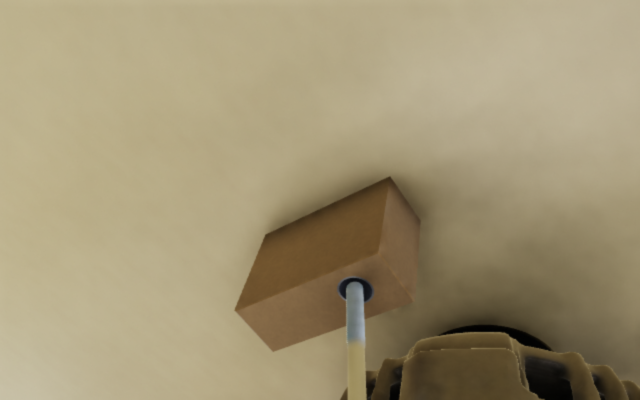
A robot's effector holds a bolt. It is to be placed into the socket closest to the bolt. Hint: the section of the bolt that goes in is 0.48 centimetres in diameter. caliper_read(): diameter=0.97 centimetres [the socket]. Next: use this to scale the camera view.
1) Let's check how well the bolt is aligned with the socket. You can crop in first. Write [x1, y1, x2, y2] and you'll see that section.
[270, 230, 410, 370]
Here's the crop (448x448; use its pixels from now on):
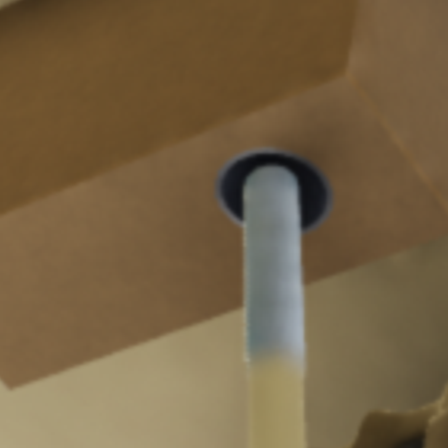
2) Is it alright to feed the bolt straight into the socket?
No. Tilt the bolt's back end 7° to the left and 6° further from the camera, pivoting on its leading end. Shift the bolt 2.1 mm further from the camera. Then push it straight in.
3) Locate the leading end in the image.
[271, 181]
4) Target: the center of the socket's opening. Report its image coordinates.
[273, 193]
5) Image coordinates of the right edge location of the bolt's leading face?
[297, 185]
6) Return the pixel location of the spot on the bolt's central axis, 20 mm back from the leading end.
[274, 334]
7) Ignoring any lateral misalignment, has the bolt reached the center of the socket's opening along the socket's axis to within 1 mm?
Yes
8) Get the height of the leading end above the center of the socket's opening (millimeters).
0.8
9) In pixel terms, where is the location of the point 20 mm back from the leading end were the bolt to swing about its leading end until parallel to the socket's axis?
[239, 346]
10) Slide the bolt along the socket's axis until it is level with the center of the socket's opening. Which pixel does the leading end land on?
[272, 176]
